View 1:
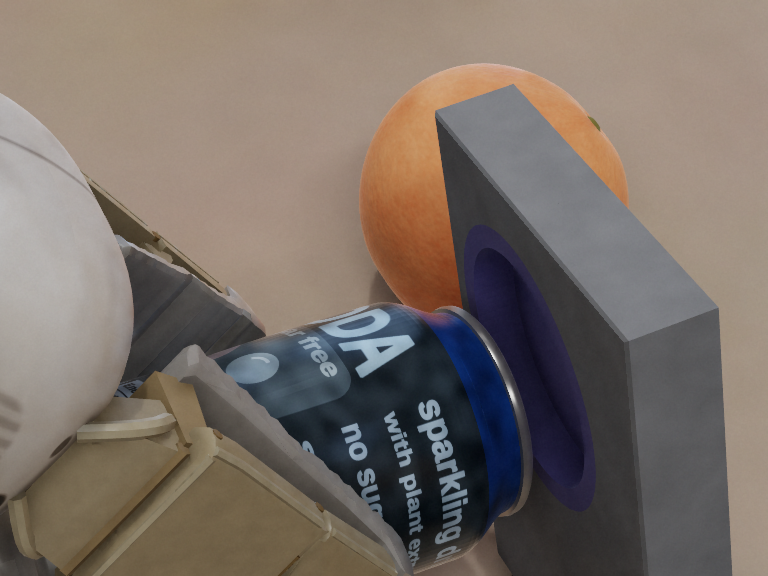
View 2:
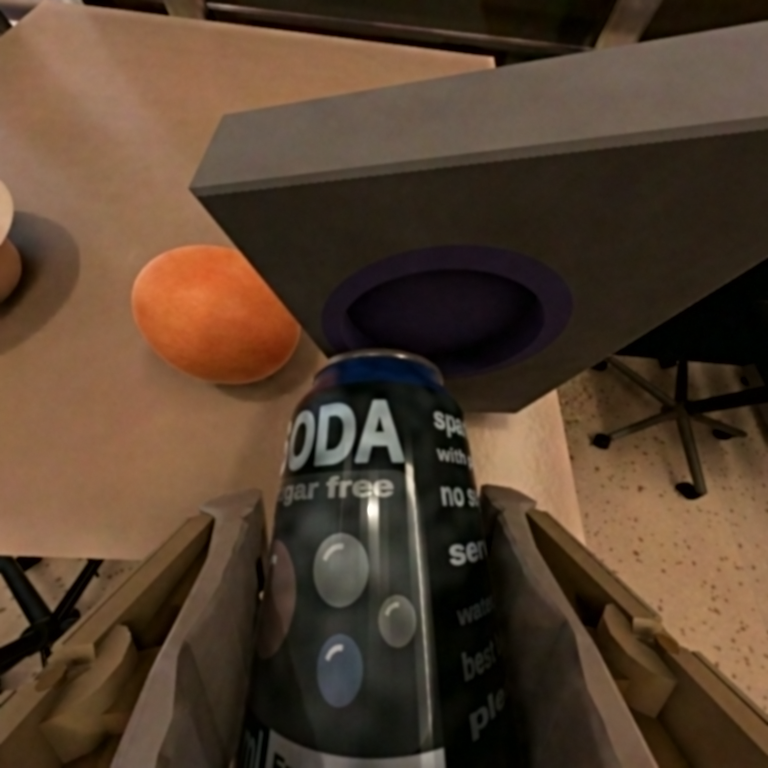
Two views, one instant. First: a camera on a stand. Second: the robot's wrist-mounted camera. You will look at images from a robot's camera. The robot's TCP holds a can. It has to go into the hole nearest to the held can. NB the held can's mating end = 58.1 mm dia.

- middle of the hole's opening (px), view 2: (434, 340)
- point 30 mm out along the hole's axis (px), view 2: (435, 435)
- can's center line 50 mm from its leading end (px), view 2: (378, 516)
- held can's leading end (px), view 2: (378, 384)

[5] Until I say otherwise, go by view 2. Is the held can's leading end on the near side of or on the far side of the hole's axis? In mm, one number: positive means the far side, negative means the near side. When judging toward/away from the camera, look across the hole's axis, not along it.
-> +29

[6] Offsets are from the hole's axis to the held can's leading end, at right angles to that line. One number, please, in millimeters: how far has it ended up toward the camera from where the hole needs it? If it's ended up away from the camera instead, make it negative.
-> -29 mm

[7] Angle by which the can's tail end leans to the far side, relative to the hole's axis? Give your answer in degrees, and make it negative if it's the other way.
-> -8

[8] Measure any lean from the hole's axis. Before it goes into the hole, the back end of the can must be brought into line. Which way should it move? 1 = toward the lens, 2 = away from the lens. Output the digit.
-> 2
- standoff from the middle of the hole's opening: 5 mm
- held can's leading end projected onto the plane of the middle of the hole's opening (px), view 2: (378, 373)
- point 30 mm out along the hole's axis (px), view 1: (409, 412)
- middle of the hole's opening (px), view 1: (526, 368)
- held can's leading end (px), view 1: (479, 409)
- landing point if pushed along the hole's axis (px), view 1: (499, 402)

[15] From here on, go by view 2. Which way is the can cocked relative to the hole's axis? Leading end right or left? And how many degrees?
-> left, 5°

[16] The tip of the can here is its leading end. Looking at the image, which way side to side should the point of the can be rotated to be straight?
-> Right
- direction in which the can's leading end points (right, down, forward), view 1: [0.89, -0.27, 0.37]
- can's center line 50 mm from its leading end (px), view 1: (298, 469)
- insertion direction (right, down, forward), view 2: [0.06, -0.94, 0.33]
